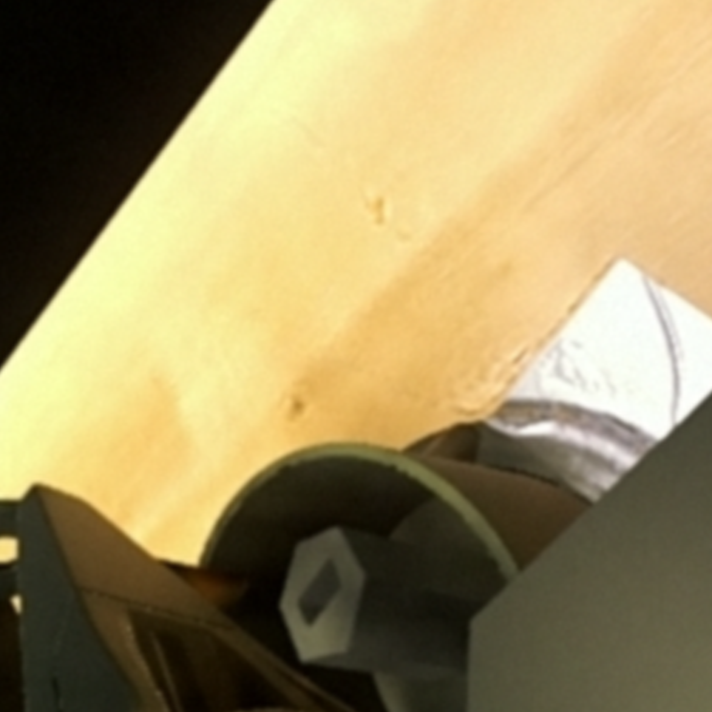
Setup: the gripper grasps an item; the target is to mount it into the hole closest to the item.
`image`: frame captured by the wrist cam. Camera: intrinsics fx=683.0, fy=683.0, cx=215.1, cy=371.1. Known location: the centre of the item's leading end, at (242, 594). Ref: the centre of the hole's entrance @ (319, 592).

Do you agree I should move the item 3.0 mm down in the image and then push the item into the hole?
No. That move goes the wrong way. Twist the item 4° clockwise, as seen from its back end. Shift the item 3.0 mm up in the image. Then push it straight in.
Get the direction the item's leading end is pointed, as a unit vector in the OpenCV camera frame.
[0.85, 0.29, 0.43]
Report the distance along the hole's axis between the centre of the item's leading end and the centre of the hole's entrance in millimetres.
18.3 mm
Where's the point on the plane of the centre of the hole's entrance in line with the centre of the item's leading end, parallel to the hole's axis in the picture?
(319, 608)
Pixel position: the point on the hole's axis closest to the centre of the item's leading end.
(242, 577)
